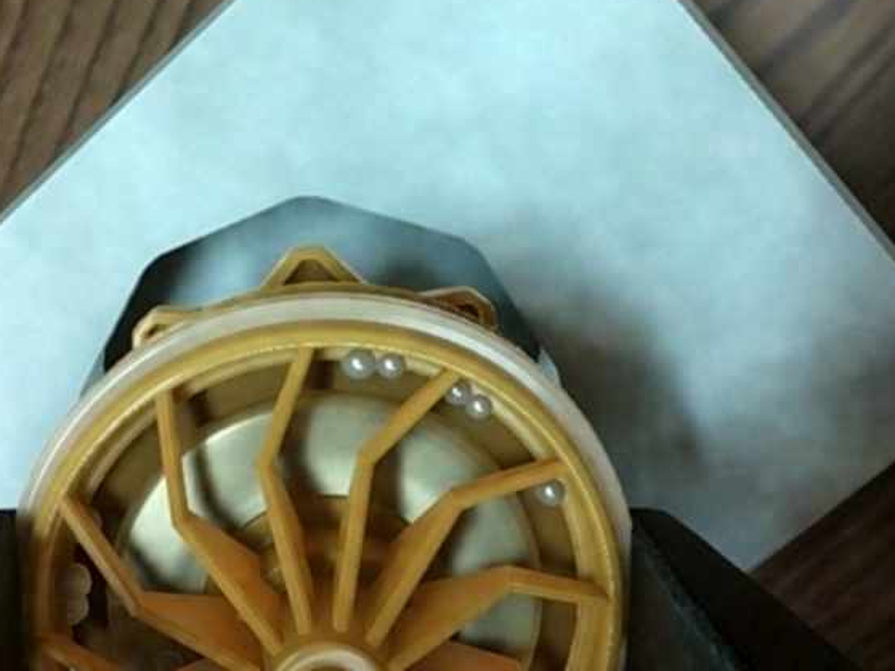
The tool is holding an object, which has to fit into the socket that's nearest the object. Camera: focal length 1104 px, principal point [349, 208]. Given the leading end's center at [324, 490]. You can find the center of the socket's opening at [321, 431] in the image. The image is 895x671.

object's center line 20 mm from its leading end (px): [322, 588]
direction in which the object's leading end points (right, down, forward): [-0.02, -0.15, 0.99]
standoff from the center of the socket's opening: 7.2 mm
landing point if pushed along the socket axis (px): [325, 458]
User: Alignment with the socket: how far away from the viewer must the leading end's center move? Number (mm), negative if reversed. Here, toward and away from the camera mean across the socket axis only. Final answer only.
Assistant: -3.1
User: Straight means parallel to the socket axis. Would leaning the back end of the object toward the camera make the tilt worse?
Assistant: Yes
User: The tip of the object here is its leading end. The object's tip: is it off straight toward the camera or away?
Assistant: Away, by 5°.
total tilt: 5°
